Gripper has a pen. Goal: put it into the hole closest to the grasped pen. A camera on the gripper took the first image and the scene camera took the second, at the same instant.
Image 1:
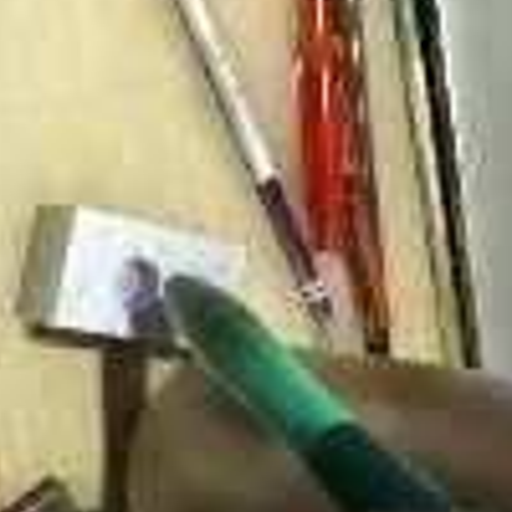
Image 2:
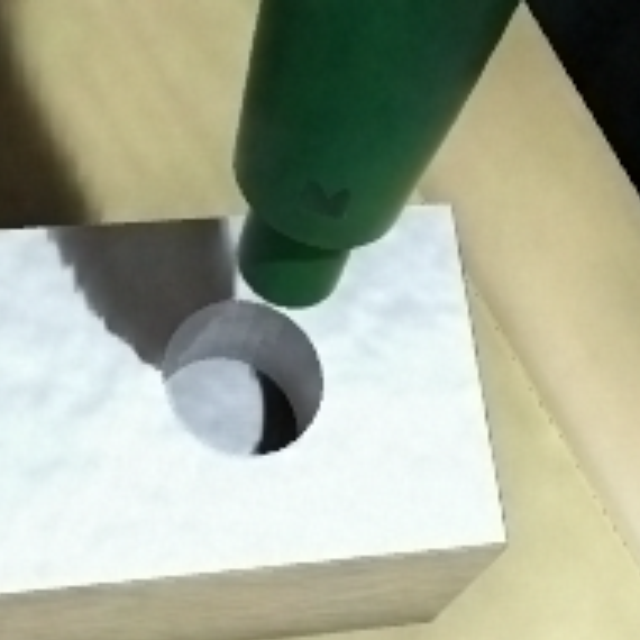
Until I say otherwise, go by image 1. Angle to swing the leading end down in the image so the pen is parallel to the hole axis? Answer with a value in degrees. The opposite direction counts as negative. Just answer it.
14
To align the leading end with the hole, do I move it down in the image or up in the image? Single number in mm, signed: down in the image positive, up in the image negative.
0.4
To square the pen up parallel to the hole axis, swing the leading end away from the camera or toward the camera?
toward
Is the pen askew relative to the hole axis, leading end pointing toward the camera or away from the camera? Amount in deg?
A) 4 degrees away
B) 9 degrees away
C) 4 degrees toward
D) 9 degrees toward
B
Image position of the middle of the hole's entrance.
(137, 283)
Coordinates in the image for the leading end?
(177, 286)
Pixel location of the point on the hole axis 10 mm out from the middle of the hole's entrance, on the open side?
(155, 285)
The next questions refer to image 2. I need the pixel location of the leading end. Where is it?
(283, 274)
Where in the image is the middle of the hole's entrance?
(243, 377)
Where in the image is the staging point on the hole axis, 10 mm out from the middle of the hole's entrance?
(261, 330)
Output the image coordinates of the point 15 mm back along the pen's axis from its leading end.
(342, 115)
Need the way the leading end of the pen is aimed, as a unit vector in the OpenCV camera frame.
[-0.29, 0.39, 0.87]
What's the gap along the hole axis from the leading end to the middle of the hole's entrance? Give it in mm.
21.1 mm
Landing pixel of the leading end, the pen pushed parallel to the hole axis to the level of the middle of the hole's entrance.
(243, 382)
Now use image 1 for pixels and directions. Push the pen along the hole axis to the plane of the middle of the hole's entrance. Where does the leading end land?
(138, 282)
